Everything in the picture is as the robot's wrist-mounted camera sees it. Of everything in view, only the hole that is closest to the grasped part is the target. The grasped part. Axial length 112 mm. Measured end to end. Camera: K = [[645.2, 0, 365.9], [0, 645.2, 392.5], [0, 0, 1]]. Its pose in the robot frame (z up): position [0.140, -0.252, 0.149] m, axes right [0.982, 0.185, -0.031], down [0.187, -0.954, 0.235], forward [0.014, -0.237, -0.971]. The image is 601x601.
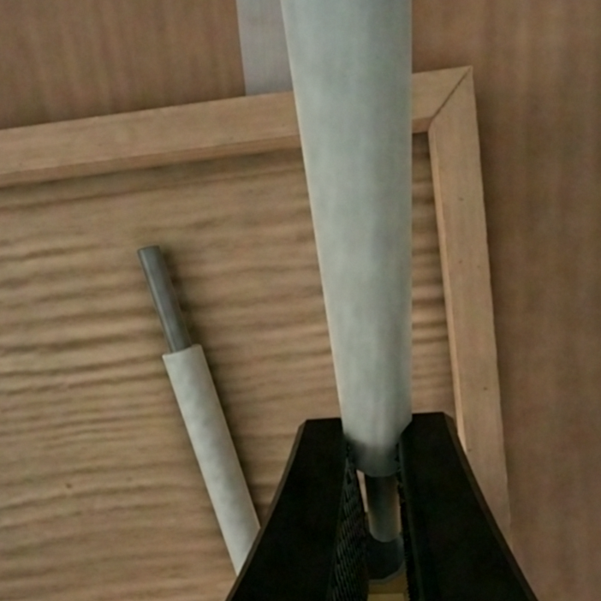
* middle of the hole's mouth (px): (374, 550)
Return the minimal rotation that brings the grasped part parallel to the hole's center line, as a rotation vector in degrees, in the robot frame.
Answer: [-6, -2, 0]
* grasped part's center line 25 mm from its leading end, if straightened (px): (377, 420)
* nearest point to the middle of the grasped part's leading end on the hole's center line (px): (372, 530)
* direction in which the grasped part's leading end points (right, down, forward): [0.06, 0.61, 0.79]
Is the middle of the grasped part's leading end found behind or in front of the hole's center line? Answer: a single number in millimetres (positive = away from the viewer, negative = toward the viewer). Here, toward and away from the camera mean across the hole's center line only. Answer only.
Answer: 0.1
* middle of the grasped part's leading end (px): (385, 528)
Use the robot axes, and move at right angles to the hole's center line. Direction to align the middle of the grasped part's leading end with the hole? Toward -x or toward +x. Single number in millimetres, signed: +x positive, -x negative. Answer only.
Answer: -1.9
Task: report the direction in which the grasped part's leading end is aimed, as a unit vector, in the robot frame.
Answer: [0.18, -0.76, -0.62]
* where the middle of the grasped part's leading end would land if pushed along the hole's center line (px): (386, 548)
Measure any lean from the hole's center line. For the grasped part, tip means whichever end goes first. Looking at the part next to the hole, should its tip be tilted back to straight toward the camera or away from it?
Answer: Its tip should be tilted back toward the camera.
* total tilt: 6°
